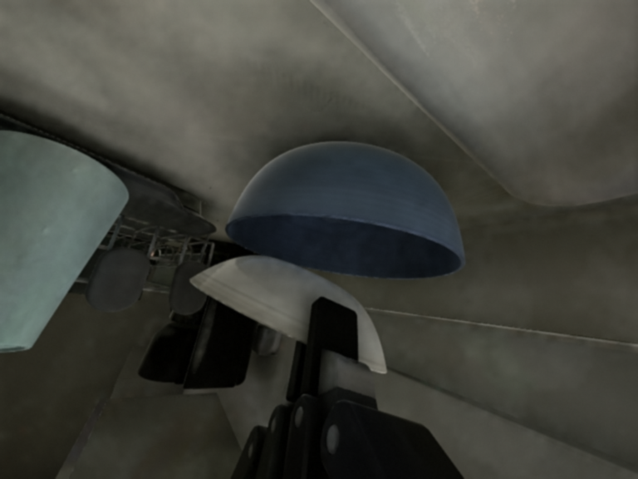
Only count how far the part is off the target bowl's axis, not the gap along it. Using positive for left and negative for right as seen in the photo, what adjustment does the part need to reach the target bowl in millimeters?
-19.6 mm

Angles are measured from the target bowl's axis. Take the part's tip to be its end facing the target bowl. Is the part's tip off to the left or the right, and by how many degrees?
The right, 14°

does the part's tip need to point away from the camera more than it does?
no
